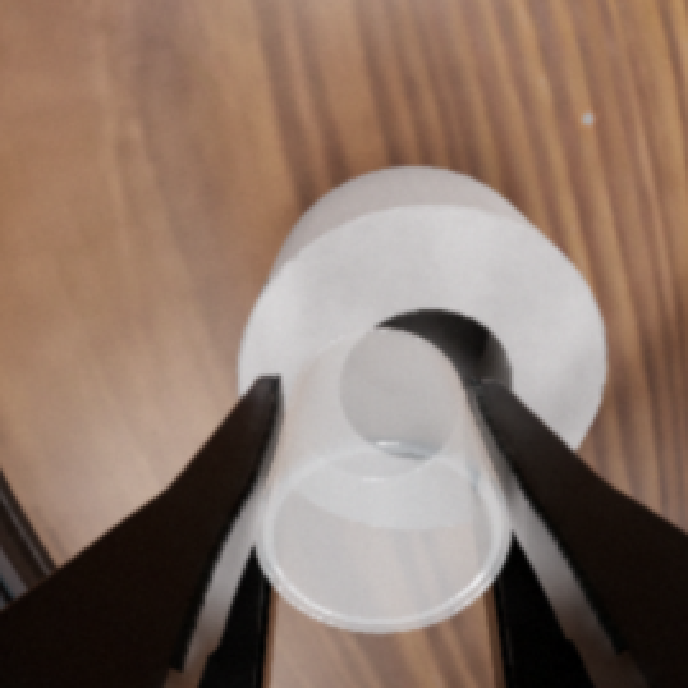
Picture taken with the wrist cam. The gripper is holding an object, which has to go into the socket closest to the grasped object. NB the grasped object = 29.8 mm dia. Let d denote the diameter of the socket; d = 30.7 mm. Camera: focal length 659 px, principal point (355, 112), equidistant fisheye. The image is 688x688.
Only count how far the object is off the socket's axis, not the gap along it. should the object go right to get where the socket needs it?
yes
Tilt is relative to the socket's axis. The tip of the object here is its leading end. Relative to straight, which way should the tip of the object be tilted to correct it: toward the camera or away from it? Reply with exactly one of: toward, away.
toward
